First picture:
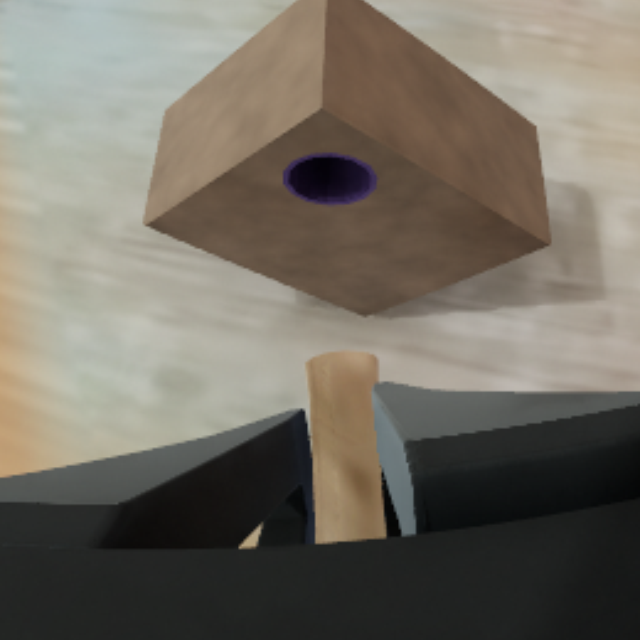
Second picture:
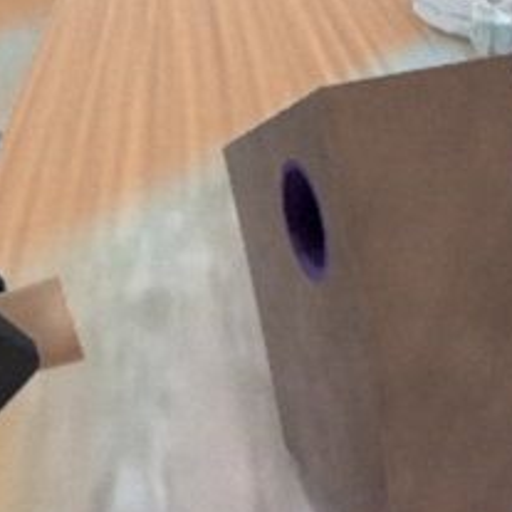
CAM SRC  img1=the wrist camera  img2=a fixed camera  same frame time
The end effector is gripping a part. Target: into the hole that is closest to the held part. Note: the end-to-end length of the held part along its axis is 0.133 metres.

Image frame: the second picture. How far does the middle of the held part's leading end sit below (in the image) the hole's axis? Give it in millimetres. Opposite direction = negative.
5.2

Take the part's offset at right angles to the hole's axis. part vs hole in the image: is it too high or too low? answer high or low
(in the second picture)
low

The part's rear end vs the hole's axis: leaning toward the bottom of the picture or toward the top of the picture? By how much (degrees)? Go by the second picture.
down, 5°

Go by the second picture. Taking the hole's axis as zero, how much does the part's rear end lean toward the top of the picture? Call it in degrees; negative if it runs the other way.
-5

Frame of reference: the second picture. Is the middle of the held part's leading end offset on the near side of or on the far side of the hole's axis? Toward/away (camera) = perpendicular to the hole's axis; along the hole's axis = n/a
far side

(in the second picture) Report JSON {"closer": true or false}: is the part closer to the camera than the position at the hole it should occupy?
{"closer": false}
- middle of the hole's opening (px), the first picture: [329, 180]
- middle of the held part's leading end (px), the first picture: [341, 363]
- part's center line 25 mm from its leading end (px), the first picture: [351, 518]
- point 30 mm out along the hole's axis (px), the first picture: [321, 343]
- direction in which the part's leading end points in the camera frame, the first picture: [-0.02, -0.82, 0.56]
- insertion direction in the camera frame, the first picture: [0.09, -0.83, 0.55]
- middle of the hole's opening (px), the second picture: [302, 221]
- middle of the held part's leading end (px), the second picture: [72, 316]
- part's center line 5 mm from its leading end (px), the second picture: [34, 328]
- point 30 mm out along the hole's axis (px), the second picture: [76, 274]
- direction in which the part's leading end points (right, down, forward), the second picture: [0.94, -0.29, 0.17]
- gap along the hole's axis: 31.8 mm
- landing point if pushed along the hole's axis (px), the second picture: [308, 260]
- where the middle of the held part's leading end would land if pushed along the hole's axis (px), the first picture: [348, 194]
